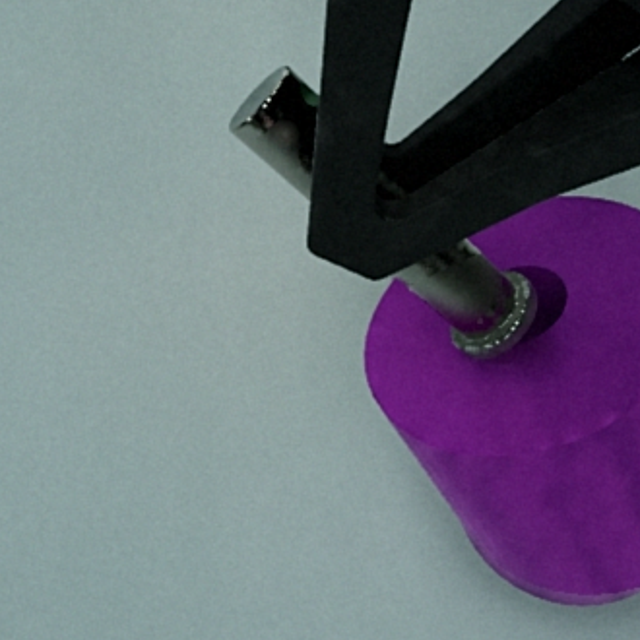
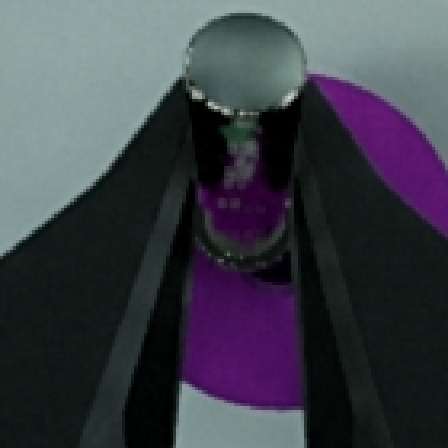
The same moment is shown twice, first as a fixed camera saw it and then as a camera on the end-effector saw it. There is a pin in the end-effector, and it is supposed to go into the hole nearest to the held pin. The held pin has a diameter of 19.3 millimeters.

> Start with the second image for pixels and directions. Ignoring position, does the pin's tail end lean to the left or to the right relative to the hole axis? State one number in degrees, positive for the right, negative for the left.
+1
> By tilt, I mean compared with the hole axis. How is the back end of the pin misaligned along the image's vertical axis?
Tilted up
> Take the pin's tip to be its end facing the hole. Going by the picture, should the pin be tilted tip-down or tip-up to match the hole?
tip-up
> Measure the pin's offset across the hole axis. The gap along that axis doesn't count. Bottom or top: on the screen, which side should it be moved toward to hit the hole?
bottom
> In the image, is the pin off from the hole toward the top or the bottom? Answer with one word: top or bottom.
top
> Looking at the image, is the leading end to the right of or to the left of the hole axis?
left
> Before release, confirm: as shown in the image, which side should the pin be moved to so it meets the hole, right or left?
Right
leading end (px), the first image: (497, 318)
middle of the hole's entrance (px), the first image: (514, 303)
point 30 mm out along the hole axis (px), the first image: (464, 196)
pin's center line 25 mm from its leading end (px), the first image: (416, 244)
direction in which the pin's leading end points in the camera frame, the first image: [0.68, 0.60, 0.42]
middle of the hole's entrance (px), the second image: (284, 241)
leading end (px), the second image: (244, 226)
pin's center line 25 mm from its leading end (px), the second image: (244, 181)
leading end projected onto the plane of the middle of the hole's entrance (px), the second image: (244, 225)
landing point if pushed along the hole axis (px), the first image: (505, 334)
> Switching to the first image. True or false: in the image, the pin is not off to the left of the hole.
False
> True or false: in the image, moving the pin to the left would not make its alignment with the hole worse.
False
